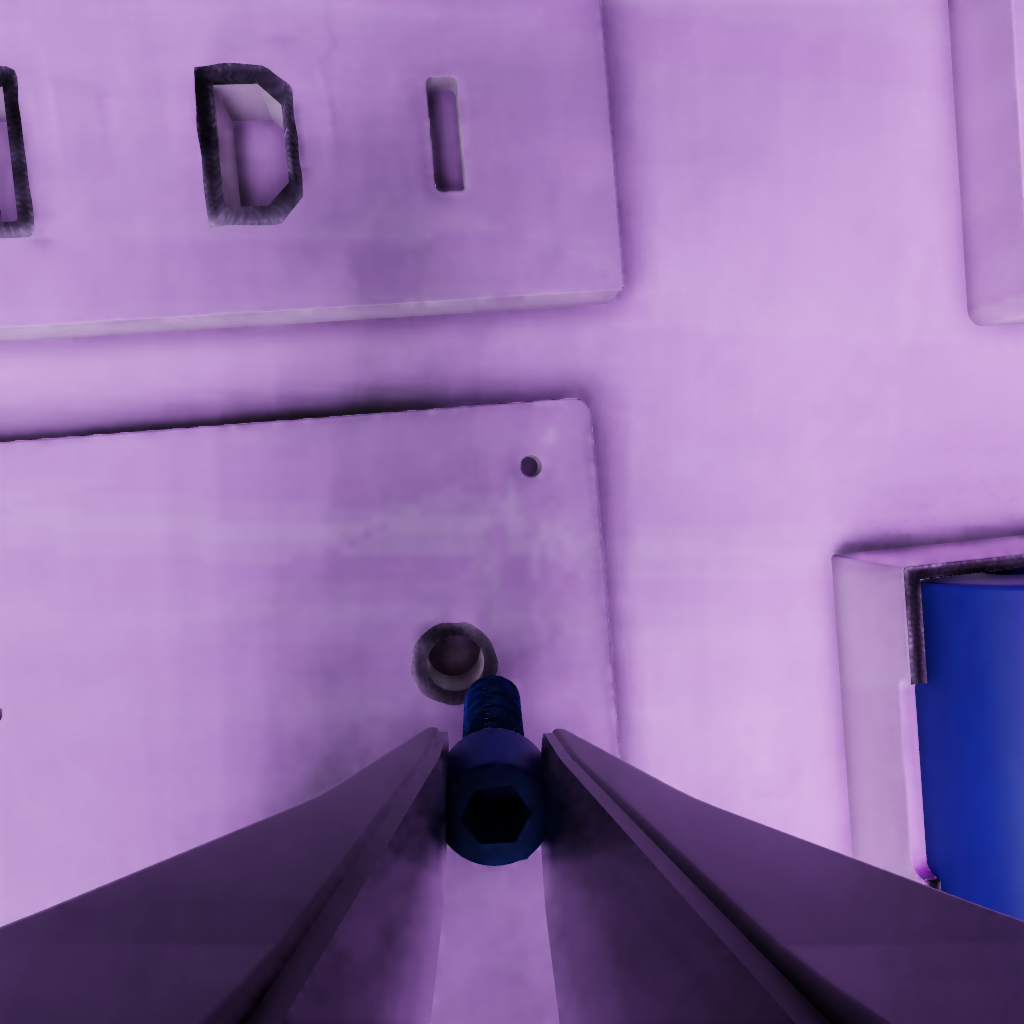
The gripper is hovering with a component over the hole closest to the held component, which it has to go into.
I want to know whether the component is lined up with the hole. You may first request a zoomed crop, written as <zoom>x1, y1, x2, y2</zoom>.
<zoom>340, 580, 610, 850</zoom>
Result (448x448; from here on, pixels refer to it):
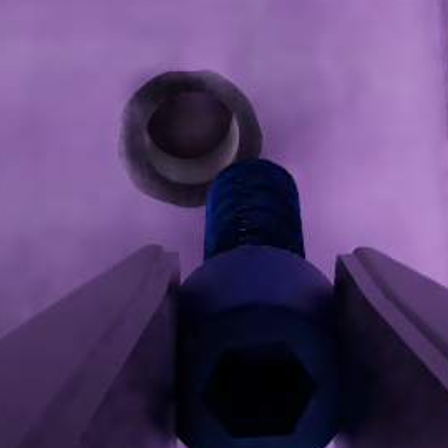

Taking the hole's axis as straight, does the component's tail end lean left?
yes

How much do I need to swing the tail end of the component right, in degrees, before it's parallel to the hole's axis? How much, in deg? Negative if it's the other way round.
+4

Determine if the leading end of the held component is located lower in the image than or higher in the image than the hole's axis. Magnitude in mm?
lower, 3.7 mm

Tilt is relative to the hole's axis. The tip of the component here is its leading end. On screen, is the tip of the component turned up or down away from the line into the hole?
up

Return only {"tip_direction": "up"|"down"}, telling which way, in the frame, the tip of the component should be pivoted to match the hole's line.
{"tip_direction": "down"}

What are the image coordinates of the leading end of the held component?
(253, 199)

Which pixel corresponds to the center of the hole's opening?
(192, 138)

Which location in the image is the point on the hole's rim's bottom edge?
(192, 186)

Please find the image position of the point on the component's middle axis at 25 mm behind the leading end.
(257, 362)

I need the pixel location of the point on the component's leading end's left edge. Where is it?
(206, 199)

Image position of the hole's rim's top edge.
(192, 91)

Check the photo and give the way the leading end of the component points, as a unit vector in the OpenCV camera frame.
[-0.04, -0.19, 0.98]

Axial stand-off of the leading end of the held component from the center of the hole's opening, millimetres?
Hard to tell from nearly end-on: probably 0 to 11 mm. A side view would settle it.

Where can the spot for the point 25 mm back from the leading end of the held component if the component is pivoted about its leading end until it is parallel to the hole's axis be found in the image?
(285, 303)

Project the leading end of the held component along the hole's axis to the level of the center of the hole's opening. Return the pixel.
(245, 176)
